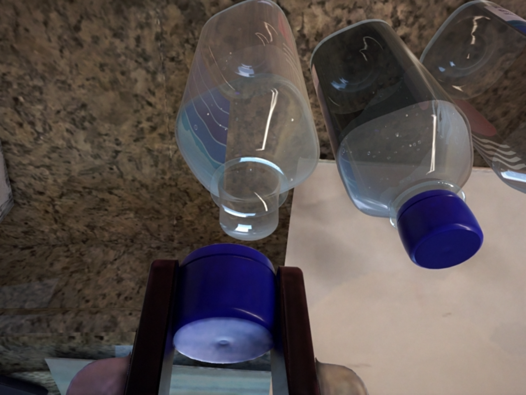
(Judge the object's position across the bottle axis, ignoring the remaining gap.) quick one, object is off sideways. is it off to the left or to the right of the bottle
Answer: to the left
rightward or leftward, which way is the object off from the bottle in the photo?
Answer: leftward
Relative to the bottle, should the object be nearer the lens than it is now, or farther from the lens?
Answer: Farther
